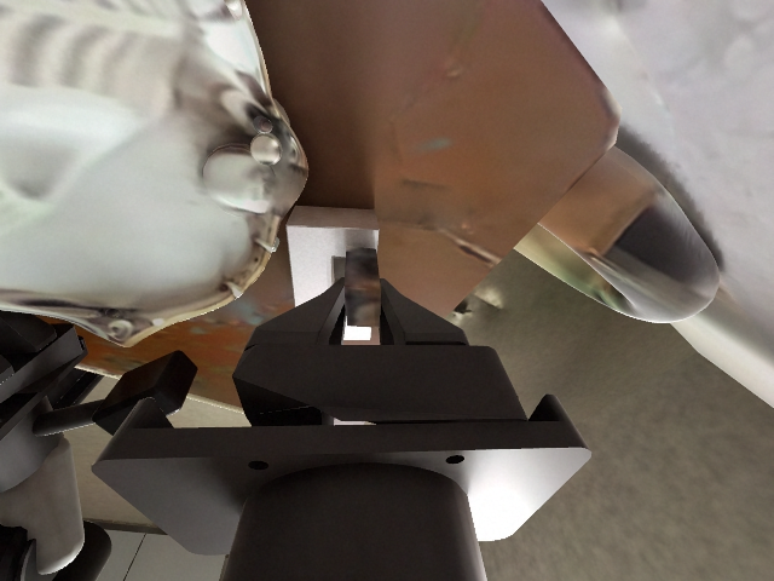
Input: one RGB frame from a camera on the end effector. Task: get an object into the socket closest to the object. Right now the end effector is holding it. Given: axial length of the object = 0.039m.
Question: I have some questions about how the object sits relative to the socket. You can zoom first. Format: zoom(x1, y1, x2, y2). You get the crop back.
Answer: zoom(290, 190, 440, 340)
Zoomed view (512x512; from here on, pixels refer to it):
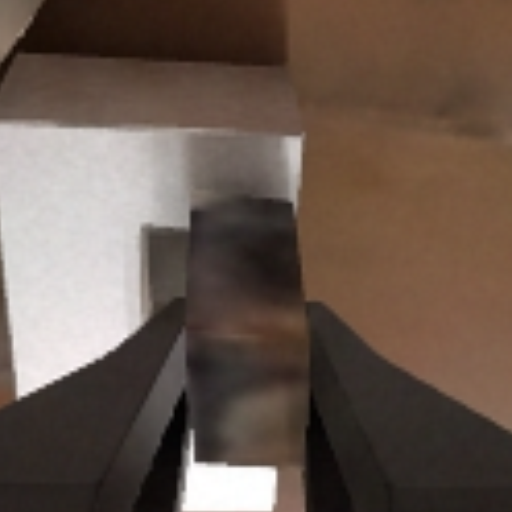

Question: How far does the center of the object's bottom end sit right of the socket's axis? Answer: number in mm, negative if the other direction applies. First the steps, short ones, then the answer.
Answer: Leading end at (241, 264), socket at (200, 304)
Gap along the axis ≈ 1.1 mm
Pushed straight in, it lands at (241, 261)
Its miss has a component of 42.5 px right
Scale that way ≈ 5.57 px/mm
Offset = 42.5 / 5.57 = 7.6 mm
So: 7.6

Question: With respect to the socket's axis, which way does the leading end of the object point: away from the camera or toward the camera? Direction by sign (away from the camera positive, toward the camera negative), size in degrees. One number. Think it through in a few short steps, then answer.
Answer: If it were straight, the object would be seen about 30° from end-on
It's seen about 28° from end-on
Its rear end leans 30 - 28 = 2° toward the camera, so its leading end points away from the camera
So: 2

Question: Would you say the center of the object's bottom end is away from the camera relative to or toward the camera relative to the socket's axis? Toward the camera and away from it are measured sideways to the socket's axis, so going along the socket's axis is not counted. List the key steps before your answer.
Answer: Leading end at (241, 264), socket at (200, 304)
Gap along the axis ≈ 1.1 mm
Pushed straight in, it lands at (241, 261)
Its miss has a component of 42.0 px toward the camera
Scale that way ≈ 4.77 px/mm
Offset = 42.0 / 4.77 = 8.8 mm
So: Toward
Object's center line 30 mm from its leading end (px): (248, 356)
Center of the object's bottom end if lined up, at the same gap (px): (200, 307)
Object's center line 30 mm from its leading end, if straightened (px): (247, 361)
